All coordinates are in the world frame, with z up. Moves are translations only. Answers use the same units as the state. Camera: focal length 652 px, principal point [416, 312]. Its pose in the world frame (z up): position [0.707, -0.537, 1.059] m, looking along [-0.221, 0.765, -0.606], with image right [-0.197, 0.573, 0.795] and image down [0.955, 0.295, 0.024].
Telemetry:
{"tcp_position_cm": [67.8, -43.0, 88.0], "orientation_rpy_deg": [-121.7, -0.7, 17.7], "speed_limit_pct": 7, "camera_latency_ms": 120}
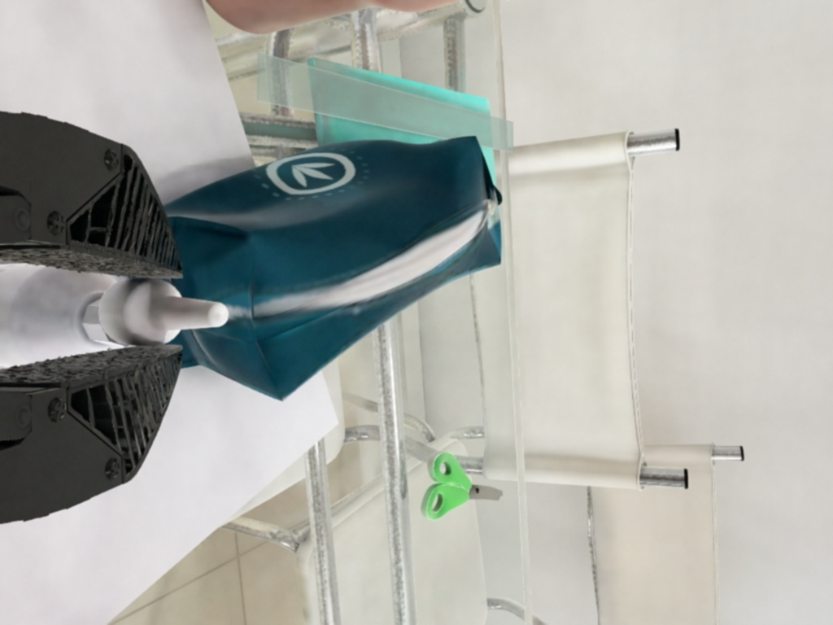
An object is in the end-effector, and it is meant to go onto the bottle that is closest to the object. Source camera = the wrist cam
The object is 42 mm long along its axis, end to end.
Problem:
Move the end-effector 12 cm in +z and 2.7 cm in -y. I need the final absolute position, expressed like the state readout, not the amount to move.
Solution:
[67.8, -45.7, 100.0]
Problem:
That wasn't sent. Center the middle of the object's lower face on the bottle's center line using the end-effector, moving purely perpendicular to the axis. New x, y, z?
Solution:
[68.0, -42.6, 88.0]
